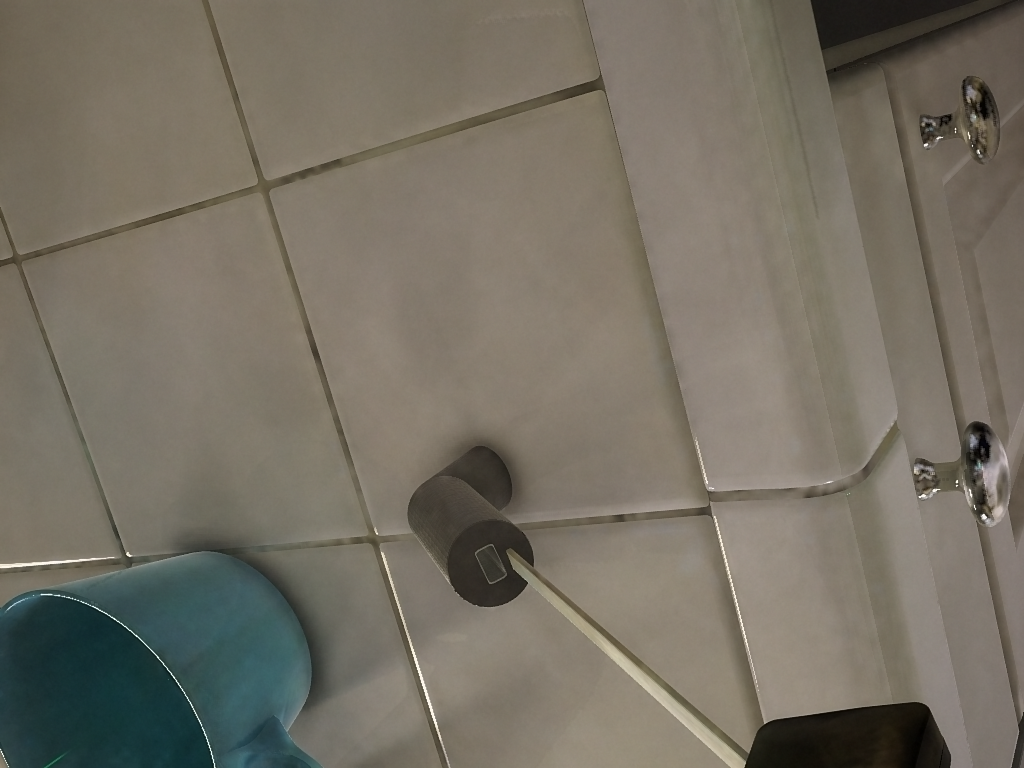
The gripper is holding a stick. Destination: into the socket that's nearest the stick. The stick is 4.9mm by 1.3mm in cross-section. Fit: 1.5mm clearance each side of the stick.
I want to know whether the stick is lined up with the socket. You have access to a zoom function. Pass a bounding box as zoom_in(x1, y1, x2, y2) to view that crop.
zoom_in(440, 500, 560, 620)
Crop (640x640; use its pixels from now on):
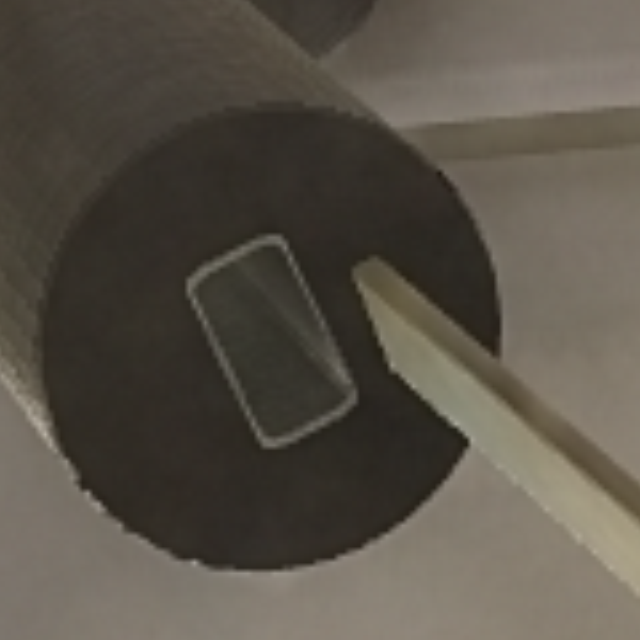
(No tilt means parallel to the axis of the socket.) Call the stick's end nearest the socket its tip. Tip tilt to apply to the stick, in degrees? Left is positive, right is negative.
-4°
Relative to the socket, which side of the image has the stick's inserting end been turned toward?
Left
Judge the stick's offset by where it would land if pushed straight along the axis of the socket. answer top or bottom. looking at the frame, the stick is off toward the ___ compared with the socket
top
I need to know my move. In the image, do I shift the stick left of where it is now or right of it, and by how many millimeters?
Left of it, 3.2 mm
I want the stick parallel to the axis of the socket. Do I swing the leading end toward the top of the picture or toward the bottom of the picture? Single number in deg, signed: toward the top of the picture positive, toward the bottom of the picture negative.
-2
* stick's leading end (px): [385, 313]
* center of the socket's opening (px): [272, 341]
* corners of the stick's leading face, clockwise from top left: [350, 267], [378, 253], [421, 359], [392, 373]
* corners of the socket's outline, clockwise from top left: [188, 284], [277, 236], [356, 398], [267, 445]
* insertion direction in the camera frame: [-0.23, -0.09, 0.97]
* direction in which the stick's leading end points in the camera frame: [-0.29, -0.12, 0.95]
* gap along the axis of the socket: 7.2 mm
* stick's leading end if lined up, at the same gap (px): [309, 382]
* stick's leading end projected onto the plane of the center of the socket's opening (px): [346, 274]
